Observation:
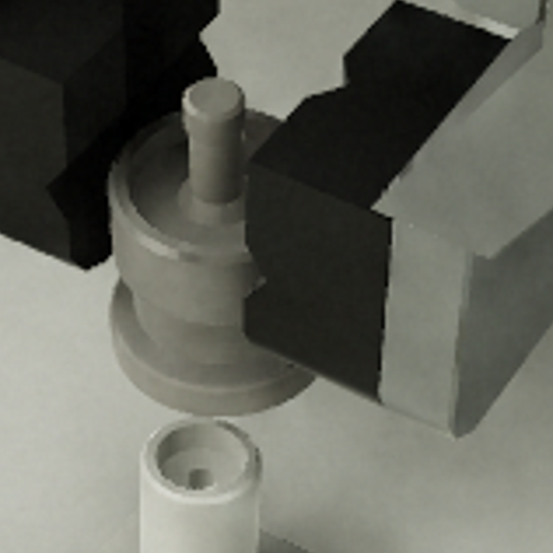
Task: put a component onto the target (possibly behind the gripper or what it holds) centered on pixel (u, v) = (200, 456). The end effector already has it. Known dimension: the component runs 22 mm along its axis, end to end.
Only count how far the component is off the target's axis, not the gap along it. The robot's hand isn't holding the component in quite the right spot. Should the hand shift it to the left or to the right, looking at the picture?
It should shift it to the left.

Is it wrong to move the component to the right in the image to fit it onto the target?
Yes

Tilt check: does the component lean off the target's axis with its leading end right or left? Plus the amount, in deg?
right, 3°

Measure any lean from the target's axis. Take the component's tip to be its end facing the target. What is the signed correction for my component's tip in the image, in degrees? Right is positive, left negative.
-3°

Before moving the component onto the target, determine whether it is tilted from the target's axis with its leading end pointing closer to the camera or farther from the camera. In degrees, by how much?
farther, 7°

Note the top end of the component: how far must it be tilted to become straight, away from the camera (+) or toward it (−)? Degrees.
7°

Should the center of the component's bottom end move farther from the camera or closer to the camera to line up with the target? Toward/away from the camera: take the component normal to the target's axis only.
closer

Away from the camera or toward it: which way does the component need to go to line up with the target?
toward
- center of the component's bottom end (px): (223, 335)
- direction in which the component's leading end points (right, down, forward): [0.00, 0.63, 0.78]
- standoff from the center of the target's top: 9.6 mm
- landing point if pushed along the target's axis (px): (220, 437)
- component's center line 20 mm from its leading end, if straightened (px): (232, 94)
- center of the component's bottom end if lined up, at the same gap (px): (203, 354)
